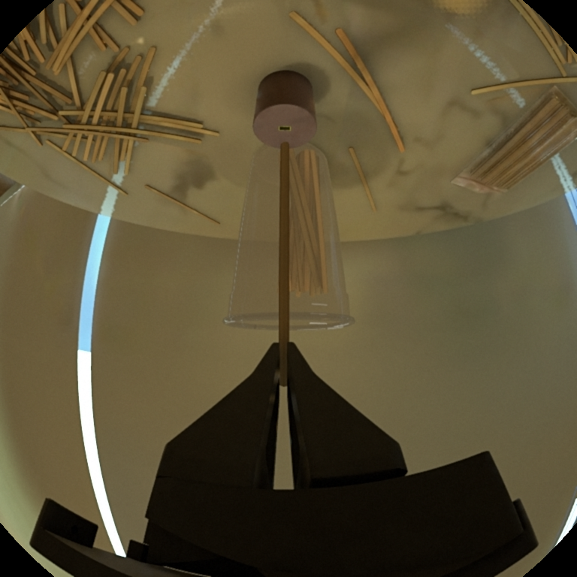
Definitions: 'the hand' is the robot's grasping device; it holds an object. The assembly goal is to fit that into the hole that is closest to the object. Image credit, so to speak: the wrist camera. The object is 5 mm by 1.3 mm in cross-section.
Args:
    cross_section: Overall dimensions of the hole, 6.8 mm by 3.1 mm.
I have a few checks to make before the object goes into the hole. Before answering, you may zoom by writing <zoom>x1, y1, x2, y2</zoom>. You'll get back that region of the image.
<zoom>240, 90, 340, 190</zoom>
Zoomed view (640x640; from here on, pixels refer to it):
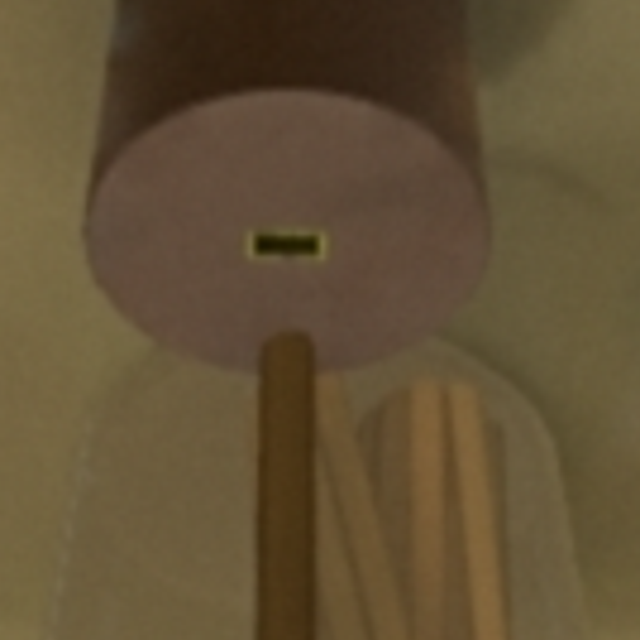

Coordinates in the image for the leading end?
(288, 334)

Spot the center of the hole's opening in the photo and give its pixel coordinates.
(287, 244)

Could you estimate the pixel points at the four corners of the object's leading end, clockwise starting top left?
(262, 335), (310, 325), (314, 333), (267, 343)

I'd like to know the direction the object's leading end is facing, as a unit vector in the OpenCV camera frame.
[0.00, -0.99, 0.13]

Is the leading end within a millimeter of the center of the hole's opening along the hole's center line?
no

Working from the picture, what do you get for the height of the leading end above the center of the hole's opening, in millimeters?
17.3 mm

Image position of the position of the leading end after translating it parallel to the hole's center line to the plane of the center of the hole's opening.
(290, 217)

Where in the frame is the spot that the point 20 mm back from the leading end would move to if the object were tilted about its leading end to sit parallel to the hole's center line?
(286, 494)

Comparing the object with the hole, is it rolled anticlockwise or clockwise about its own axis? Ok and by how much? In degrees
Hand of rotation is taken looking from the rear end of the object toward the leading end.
Unclear from this view: probably between 6 degrees clockwise and 26 degrees anticlockwise. I'd look again from closer, or from another side.

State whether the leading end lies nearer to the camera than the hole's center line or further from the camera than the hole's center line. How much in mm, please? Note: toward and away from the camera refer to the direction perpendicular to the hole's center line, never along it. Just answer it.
nearer, 3.7 mm

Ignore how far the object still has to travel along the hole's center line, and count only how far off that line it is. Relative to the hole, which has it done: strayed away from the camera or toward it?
toward

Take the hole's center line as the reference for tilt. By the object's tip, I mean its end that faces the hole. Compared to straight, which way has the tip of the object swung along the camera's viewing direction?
Toward the camera

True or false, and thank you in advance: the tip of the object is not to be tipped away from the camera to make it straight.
False
